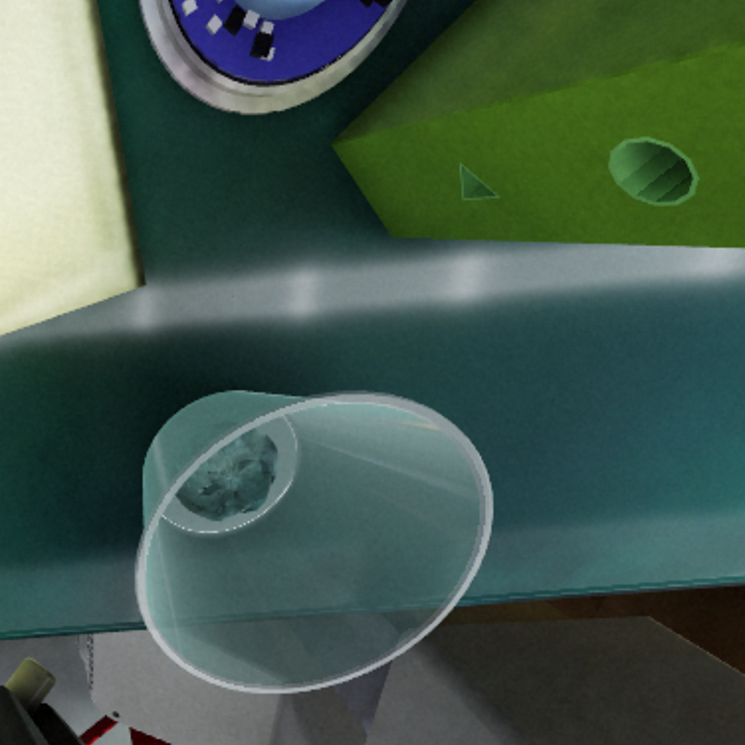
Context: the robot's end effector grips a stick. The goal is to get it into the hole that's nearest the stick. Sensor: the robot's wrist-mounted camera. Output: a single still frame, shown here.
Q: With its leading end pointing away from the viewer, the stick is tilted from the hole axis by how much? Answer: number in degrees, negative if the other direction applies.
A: 27.5
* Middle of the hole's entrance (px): (651, 172)
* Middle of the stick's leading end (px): (42, 667)
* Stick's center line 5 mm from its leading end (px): (28, 686)
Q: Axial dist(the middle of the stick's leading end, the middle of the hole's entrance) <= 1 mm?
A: No
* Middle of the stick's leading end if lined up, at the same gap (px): (37, 661)
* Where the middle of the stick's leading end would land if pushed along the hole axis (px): (659, 180)
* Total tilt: 30.9 deg
